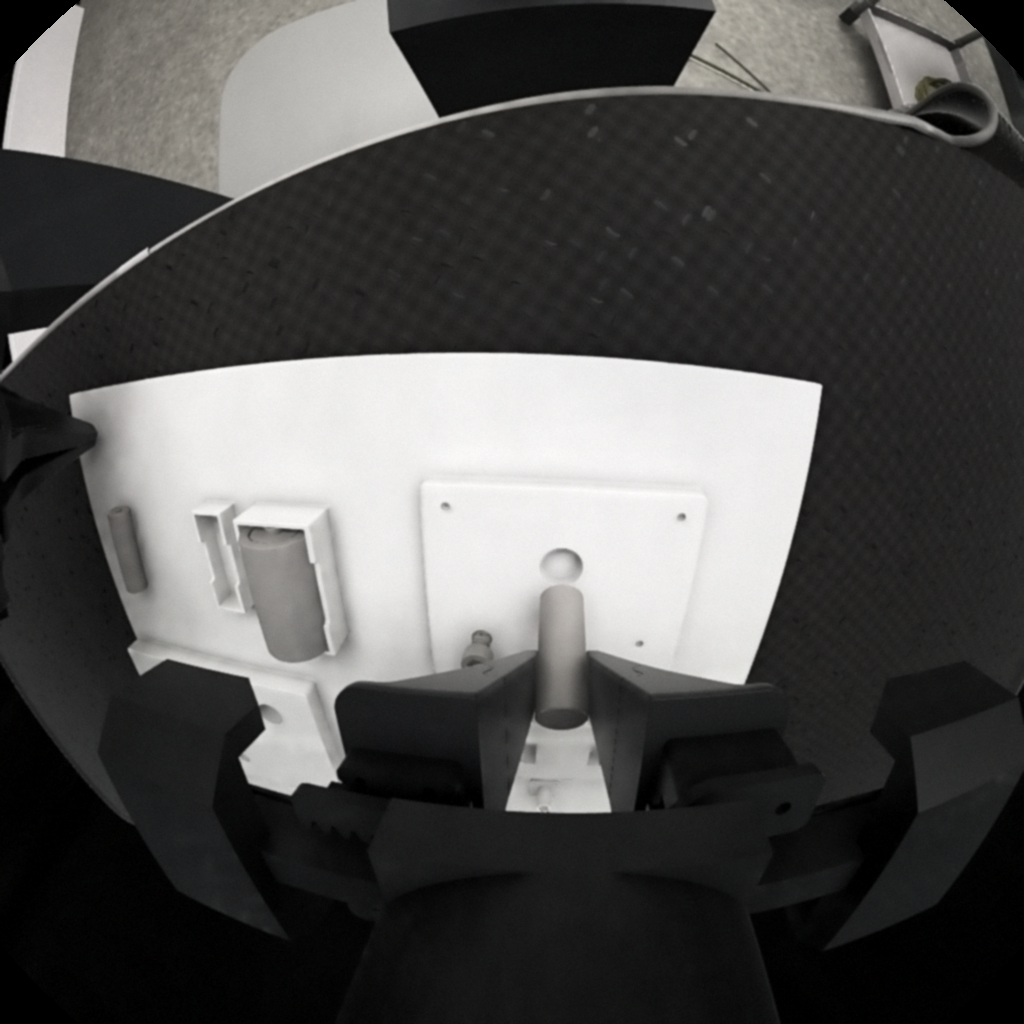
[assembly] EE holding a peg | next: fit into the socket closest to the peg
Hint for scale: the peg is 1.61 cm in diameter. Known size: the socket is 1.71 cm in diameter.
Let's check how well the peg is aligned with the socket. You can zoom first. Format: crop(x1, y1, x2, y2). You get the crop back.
crop(350, 520, 620, 790)
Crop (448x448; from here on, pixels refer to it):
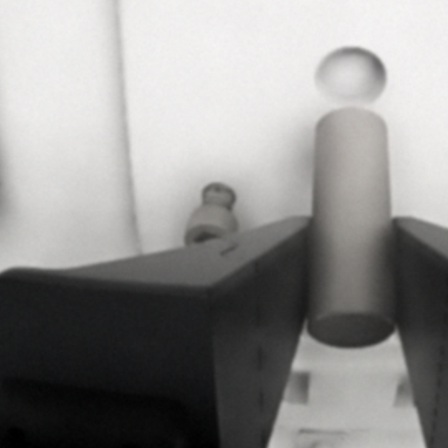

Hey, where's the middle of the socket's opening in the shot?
(350, 79)

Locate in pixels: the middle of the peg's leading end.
(351, 129)

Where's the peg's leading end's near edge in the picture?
(349, 105)

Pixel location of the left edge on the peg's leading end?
(314, 130)

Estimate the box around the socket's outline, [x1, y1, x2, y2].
[314, 47, 386, 109]

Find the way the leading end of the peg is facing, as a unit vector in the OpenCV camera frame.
[0.07, -0.62, 0.78]

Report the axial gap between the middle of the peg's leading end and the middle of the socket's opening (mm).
17.1 mm

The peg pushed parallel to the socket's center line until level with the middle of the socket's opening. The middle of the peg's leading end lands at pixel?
(349, 91)

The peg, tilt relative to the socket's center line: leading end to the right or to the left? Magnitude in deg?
right, 1.4°

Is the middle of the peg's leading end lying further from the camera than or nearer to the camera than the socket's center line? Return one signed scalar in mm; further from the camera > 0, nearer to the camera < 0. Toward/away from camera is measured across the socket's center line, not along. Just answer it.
3.3

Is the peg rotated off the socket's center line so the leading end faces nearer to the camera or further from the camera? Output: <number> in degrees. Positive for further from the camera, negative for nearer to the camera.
-16.1

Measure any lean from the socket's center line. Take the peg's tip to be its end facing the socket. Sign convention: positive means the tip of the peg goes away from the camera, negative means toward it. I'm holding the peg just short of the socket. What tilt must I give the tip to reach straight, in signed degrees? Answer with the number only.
16.1

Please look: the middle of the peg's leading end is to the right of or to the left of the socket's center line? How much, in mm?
left, 0.4 mm
